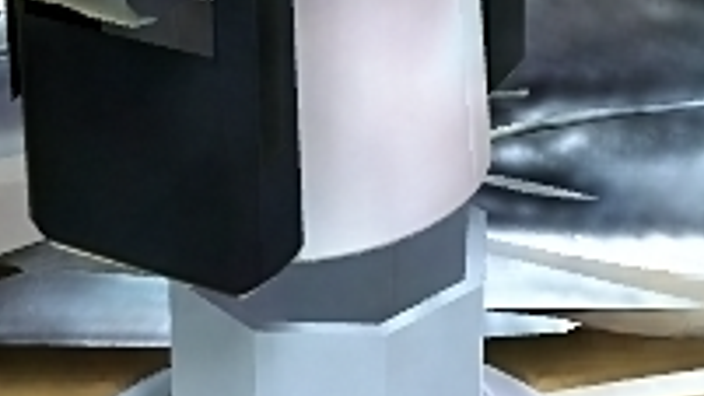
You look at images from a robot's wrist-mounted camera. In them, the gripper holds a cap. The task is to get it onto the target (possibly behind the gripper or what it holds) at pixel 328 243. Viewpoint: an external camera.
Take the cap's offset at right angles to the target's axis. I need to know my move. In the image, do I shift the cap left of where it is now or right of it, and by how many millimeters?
Right of it, 2.8 mm

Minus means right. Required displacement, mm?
-2.8 mm

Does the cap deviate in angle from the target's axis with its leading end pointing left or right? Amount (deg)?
Right, 4°

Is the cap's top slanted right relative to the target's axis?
No

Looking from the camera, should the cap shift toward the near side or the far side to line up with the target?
Near side

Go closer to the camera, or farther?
Closer.

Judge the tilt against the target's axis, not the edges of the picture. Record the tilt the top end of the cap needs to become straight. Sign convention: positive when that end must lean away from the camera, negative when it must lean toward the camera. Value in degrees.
-6°
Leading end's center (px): [292, 169]
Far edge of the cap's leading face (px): [294, 80]
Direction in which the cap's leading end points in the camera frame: [0.08, 0.89, 0.46]
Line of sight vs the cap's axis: 63°
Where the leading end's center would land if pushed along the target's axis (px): [293, 214]
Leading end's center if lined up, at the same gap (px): [328, 197]
